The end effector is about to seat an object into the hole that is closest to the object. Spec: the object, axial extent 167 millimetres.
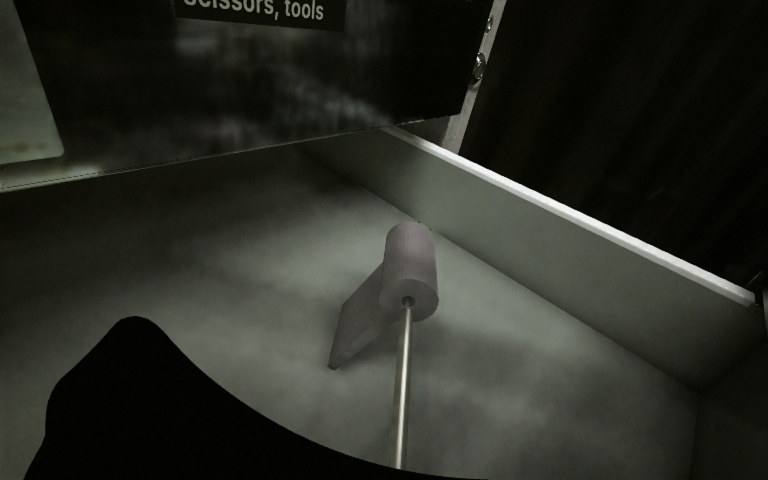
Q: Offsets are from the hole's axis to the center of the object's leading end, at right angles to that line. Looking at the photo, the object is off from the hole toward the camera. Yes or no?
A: No
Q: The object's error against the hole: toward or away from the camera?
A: Away
